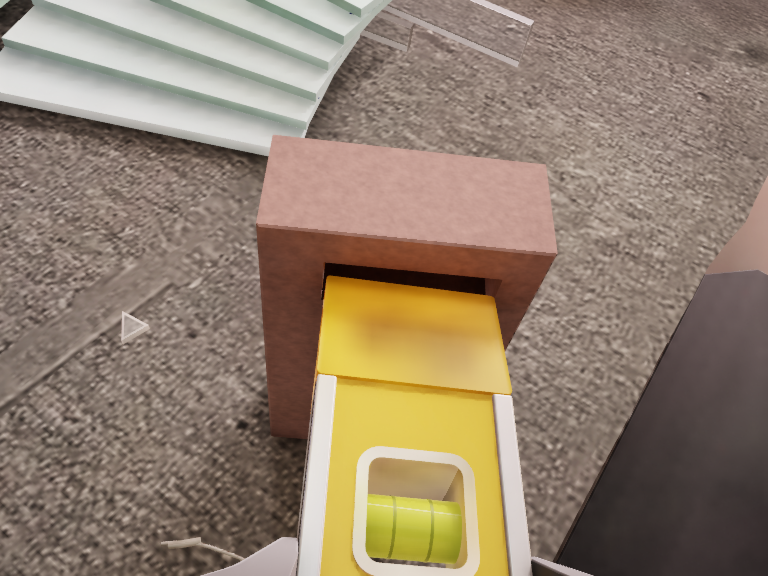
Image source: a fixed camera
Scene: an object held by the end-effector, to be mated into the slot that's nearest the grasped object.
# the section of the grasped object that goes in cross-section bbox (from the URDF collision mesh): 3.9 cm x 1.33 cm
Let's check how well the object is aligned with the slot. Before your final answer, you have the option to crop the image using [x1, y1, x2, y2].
[170, 156, 590, 576]
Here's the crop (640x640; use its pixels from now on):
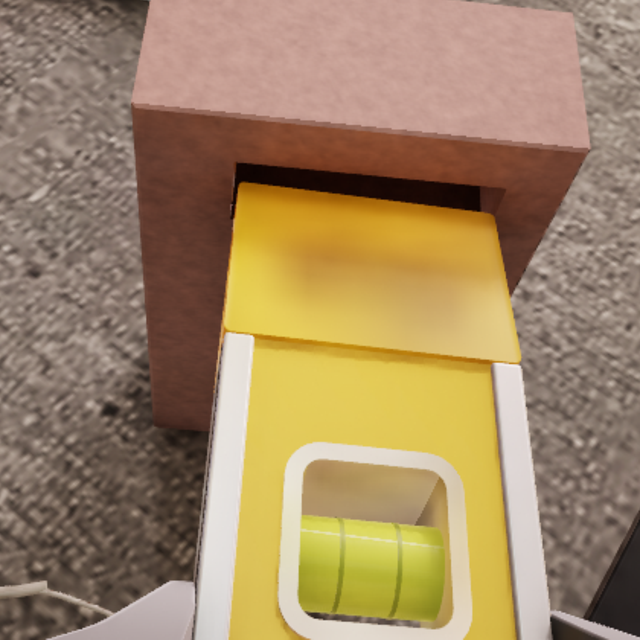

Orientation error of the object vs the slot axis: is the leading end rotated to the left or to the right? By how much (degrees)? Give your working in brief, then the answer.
Leading end at (363, 213)
50 mm back along its center line: (362, 523)
If it were straight, that would be at (355, 543)
The difference has a component of 6.7 px to the right
At about 8.08 px/mm, that's 6.7 / 8.08 = 0.8 mm
Its tail end leans asin(0.8 / 50) = 1° that way, so its leading end points to the left
So: Left, 1°

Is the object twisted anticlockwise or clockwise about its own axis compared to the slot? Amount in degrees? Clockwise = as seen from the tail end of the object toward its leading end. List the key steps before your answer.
Across its leading end, its midline runs from (236, 197) to (486, 229)
Matched to the slot, that would run from (236, 201) to (488, 225)
So it's rolled about 3° clockwise
So: Clockwise, 3°

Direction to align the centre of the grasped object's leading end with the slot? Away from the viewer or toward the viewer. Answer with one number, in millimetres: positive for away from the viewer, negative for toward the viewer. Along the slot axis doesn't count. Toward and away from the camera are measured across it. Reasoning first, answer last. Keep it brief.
Leading end at (363, 213), slot at (364, 204)
Gap along the axis ≈ 2.9 mm
Pushed straight in, it lands at (363, 198)
Its miss has a component of 6.0 px toward the viewer
Scale that way ≈ 3.62 px/mm
Offset = 6.0 / 3.62 = 1.7 mm
So: +1.7

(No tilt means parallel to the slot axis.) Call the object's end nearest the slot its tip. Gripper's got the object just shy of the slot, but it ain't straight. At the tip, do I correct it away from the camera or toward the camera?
Toward

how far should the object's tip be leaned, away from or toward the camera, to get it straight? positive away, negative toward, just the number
-8°

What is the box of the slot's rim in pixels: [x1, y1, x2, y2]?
[230, 161, 507, 242]

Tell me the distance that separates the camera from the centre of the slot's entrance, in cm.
16.2 cm

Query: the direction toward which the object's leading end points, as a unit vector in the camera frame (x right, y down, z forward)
[0.02, -0.74, 0.67]
